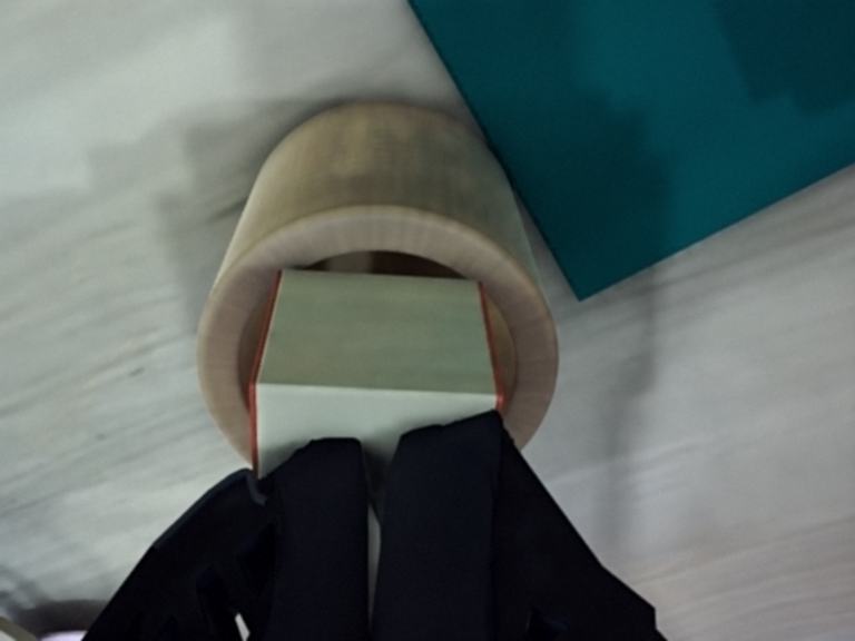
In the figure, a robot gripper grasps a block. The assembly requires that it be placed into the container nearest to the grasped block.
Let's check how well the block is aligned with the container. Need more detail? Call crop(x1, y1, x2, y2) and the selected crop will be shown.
crop(60, 70, 570, 580)
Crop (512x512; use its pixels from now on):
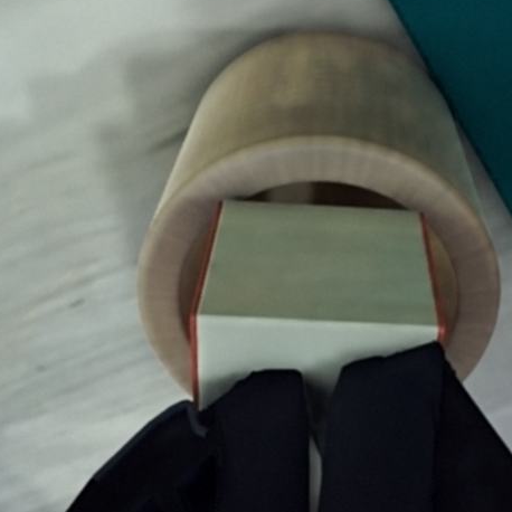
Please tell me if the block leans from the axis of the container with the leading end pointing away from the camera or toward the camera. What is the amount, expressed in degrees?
2° toward
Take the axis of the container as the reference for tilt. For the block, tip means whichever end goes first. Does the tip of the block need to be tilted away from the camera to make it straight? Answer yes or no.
yes
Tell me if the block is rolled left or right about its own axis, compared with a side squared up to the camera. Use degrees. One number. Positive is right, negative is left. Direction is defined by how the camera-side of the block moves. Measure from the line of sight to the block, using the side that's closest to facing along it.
1
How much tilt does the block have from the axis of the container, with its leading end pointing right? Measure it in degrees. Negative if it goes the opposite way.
0
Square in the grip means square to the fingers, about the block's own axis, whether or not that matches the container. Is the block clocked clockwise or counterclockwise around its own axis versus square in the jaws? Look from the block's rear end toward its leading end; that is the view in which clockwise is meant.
Clockwise
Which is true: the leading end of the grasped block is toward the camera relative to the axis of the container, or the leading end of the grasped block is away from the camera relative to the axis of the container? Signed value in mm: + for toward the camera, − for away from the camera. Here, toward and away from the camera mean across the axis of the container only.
5
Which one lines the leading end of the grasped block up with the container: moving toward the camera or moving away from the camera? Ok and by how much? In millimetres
5 mm away
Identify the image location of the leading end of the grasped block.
(317, 286)
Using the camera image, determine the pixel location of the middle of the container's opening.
(320, 308)
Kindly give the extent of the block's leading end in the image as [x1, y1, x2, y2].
[218, 198, 424, 362]
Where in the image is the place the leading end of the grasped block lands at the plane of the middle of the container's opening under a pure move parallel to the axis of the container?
(317, 282)
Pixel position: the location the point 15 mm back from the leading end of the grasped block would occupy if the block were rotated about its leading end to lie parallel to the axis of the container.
(315, 343)
